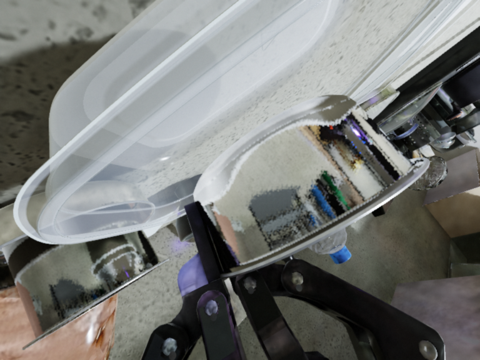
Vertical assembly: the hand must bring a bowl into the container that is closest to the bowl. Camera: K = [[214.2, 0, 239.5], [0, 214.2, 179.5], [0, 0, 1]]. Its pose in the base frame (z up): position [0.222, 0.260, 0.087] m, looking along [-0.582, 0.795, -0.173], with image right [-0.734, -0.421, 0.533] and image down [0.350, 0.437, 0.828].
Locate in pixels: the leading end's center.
(266, 151)
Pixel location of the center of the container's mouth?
(278, 129)
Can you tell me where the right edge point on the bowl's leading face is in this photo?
(339, 102)
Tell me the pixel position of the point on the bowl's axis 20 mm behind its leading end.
(285, 181)
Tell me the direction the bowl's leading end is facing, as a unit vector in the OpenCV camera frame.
[-0.50, -0.84, 0.19]
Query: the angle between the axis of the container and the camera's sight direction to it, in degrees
75
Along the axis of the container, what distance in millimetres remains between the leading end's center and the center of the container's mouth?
6.4 mm
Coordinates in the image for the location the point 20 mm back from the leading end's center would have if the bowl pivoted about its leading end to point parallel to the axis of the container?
(286, 180)
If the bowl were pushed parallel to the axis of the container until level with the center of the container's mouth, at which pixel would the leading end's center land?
(260, 142)
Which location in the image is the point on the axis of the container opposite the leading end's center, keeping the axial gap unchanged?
(284, 138)
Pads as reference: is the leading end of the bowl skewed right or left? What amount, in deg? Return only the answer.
7 deg left
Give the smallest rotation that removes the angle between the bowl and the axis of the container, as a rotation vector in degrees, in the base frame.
[0, -2, 0]
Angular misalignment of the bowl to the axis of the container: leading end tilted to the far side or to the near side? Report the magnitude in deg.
1 deg to the far side
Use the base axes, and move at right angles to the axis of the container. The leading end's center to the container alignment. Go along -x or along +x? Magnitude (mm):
8.9 mm -x
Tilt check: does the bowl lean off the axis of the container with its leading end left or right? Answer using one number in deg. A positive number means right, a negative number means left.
2
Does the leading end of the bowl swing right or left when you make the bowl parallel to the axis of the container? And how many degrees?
2 deg left
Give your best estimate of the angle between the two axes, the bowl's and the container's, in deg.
2
